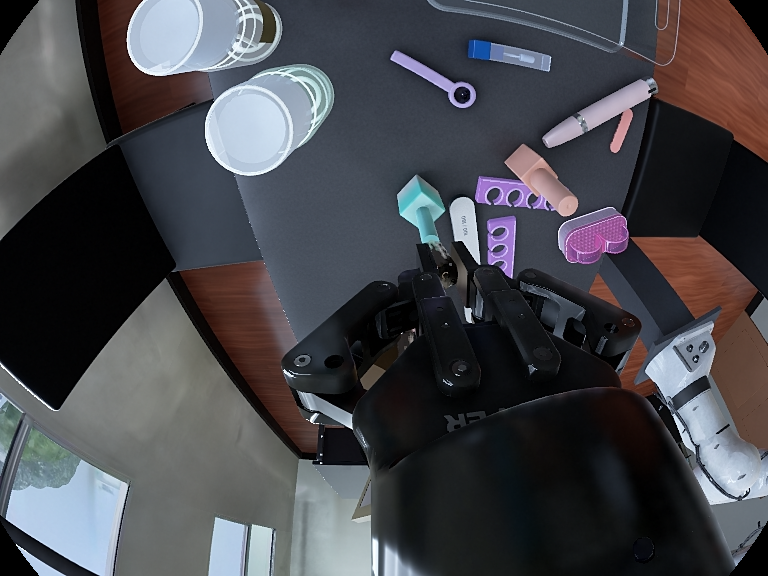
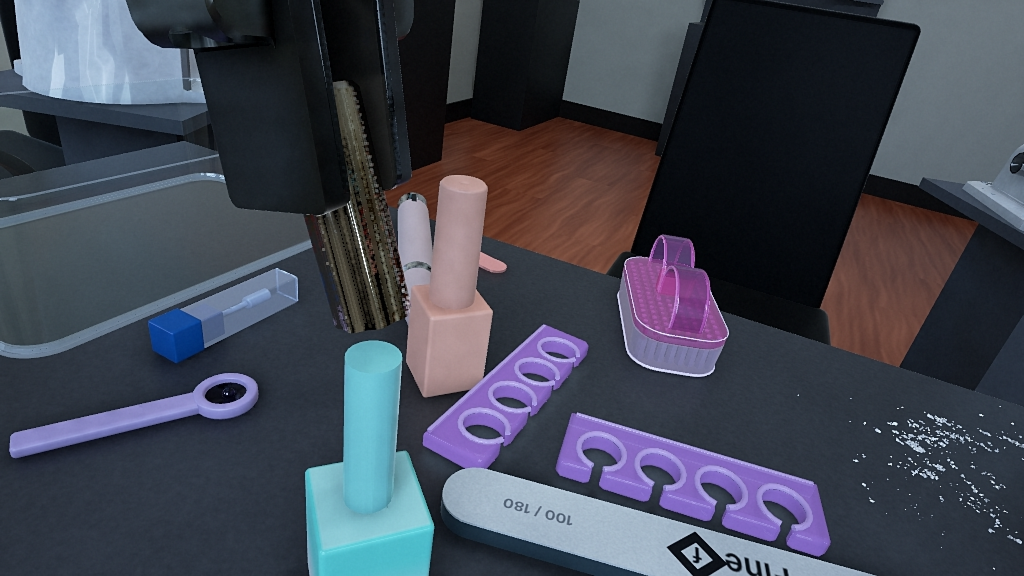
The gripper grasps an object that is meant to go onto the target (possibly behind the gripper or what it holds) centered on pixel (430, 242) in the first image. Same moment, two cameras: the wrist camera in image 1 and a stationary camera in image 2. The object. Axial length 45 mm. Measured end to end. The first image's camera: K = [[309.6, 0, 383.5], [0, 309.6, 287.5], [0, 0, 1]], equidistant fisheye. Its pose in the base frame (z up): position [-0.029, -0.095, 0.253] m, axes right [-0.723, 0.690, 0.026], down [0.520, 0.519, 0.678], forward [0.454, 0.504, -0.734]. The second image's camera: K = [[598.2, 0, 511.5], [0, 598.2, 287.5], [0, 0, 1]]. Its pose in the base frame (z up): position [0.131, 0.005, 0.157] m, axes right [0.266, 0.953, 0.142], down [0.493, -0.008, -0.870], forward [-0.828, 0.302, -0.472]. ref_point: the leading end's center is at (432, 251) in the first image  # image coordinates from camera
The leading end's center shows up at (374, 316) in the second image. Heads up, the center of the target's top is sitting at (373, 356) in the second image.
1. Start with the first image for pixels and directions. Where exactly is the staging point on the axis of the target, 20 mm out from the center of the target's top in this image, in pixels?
(435, 260)
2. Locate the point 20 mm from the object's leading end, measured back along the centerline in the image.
(437, 260)
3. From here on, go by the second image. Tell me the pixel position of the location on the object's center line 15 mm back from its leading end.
(355, 245)
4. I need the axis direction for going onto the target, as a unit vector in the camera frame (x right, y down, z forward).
[-0.14, 0.87, 0.47]
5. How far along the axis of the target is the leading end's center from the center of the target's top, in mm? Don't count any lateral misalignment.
10.1 mm
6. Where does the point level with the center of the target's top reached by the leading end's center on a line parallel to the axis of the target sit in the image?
(372, 357)
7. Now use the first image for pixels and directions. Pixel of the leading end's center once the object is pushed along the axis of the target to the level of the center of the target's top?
(430, 242)
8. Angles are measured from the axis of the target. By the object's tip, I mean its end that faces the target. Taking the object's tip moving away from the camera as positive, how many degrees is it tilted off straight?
18.6°
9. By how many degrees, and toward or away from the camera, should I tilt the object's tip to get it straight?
18.6 degrees, toward the camera.
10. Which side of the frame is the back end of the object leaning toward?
Right
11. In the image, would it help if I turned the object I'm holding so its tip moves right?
Yes
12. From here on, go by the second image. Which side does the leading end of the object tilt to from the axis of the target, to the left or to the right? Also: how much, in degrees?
15.4 deg right
